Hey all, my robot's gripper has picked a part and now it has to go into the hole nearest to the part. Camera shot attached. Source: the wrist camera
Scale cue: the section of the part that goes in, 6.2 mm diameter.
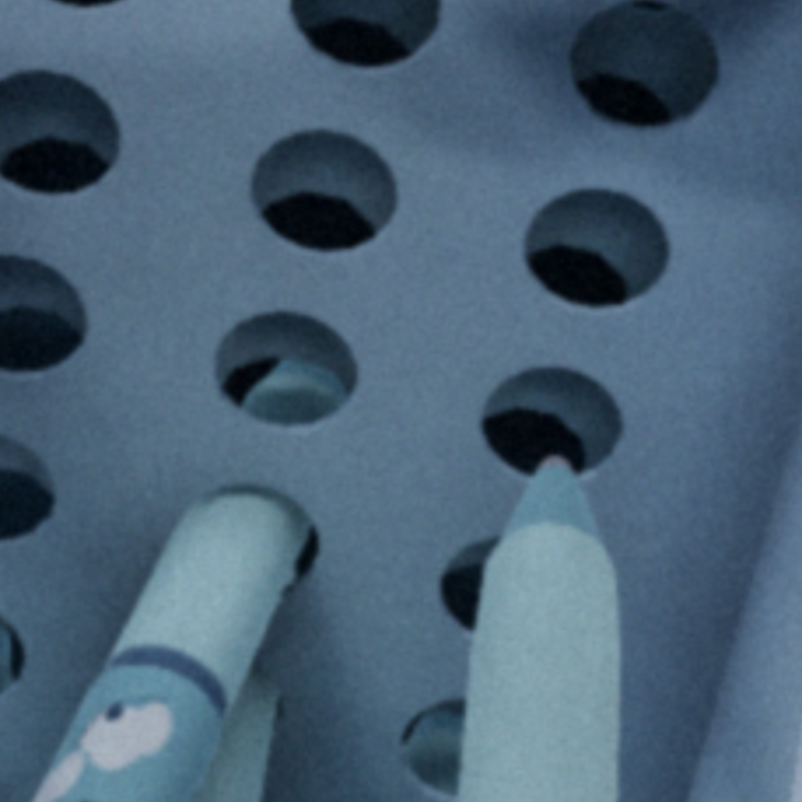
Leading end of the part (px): (555, 468)
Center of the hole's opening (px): (596, 251)
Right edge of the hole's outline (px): (670, 255)
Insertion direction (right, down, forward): [-0.04, -0.47, 0.88]
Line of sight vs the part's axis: 34 deg
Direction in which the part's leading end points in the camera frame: [-0.04, -0.48, 0.88]
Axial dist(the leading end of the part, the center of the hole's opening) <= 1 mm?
No
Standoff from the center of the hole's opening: 25 mm
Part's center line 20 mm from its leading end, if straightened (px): (545, 628)
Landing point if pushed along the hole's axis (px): (567, 292)
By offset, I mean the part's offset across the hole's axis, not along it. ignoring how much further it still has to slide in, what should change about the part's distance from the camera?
make it closer
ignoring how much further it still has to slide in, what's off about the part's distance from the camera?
it's too far
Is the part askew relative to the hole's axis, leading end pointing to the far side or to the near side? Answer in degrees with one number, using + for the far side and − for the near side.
-1
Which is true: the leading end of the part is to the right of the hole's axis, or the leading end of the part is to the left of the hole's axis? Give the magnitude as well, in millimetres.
2 mm left
